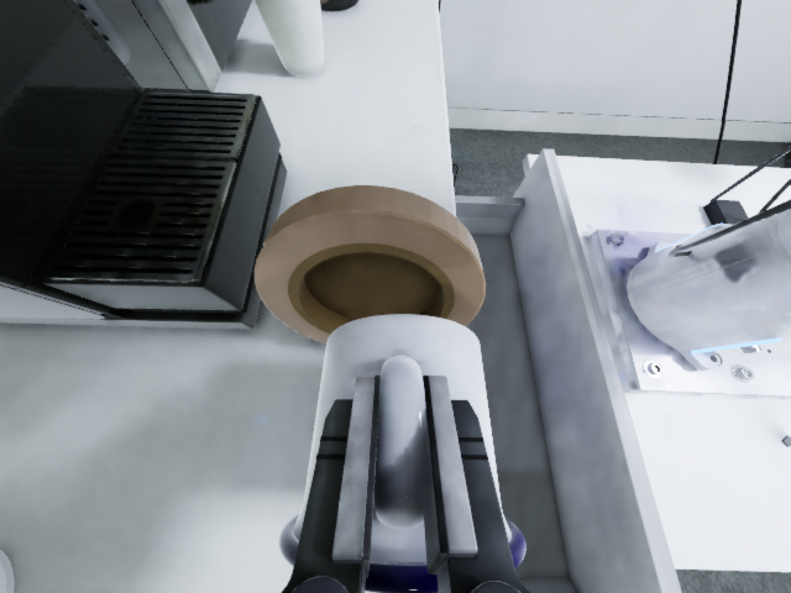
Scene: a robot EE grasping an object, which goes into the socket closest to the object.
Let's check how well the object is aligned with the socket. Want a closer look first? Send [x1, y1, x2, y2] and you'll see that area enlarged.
[90, 110, 570, 590]
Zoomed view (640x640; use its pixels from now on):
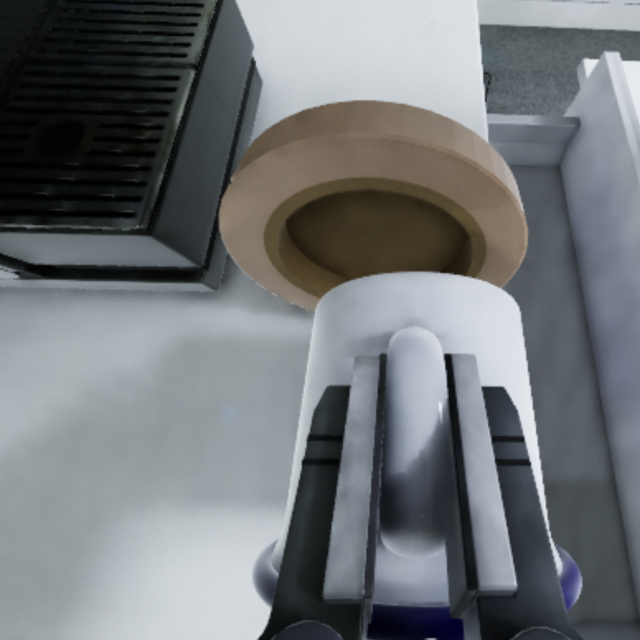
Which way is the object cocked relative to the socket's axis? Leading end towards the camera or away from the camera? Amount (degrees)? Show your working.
If it were straight, the object would be seen about 62° from end-on
It's seen about 72° from end-on
Its back end leans 72 - 62 = 10° away from the camera, so its leading end points towards the camera
Final answer: Towards, 10°
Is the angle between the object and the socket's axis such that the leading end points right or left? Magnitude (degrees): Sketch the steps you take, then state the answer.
Leading end at (416, 306)
50 mm back along its center line: (416, 445)
If it were straight, that would be at (417, 443)
The difference has a component of 0.4 px right
At about 2.96 px/mm, that's 0.4 / 2.96 = 0.1 mm
Its back end leans asin(0.1 / 50) = 0° that way
Final answer: 0°
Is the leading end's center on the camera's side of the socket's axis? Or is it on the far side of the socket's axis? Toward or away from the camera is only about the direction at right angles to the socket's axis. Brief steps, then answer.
Leading end at (416, 306), socket at (376, 259)
Gap along the axis ≈ 19.6 mm
Pushed straight in, it lands at (416, 267)
Its miss has a component of 6.4 px away from the camera
Scale that way ≈ 1.29 px/mm
Offset = 6.4 / 1.29 = 5.0 mm
Final answer: Far side
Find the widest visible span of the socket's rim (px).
195 px
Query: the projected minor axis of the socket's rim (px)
114 px
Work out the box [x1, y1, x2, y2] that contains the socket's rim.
[277, 189, 472, 305]
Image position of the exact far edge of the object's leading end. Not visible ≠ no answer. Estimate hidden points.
(411, 330)
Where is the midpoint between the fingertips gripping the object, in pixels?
(413, 381)
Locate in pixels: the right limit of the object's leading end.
(508, 309)
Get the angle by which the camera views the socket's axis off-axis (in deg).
55°
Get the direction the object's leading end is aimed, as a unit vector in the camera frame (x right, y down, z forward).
[0.02, -0.88, 0.47]
